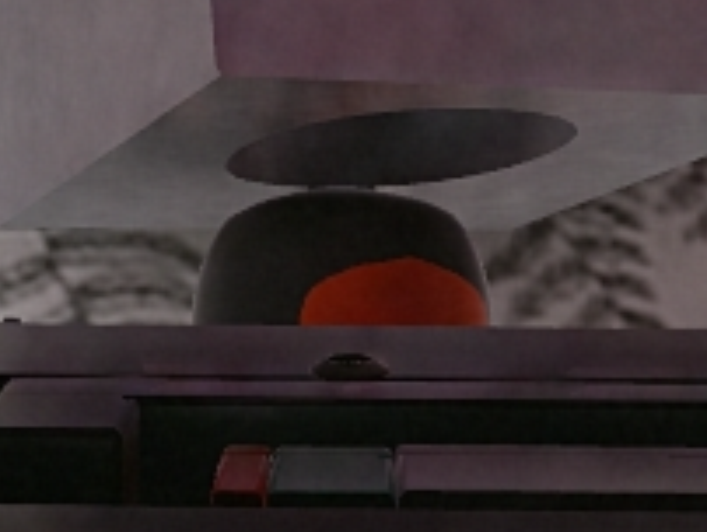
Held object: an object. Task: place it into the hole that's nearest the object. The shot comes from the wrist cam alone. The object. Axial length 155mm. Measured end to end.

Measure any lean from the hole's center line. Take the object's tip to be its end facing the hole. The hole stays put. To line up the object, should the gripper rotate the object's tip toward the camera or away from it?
Rotate the tip 2° toward the camera.
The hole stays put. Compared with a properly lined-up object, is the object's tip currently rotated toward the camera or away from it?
The tip is rotated 2° away from the camera.
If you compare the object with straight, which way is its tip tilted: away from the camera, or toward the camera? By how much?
Away from the camera, 2 degrees
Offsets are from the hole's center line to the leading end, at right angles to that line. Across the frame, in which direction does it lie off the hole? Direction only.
left
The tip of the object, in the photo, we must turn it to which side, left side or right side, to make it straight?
left
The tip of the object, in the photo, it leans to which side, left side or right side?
right
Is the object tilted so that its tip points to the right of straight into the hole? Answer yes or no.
yes
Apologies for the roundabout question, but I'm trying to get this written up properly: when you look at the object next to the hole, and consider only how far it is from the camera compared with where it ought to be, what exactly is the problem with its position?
It's too far from the camera
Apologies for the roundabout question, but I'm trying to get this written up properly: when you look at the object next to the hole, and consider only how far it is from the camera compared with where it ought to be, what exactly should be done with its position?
Move it closer to the camera
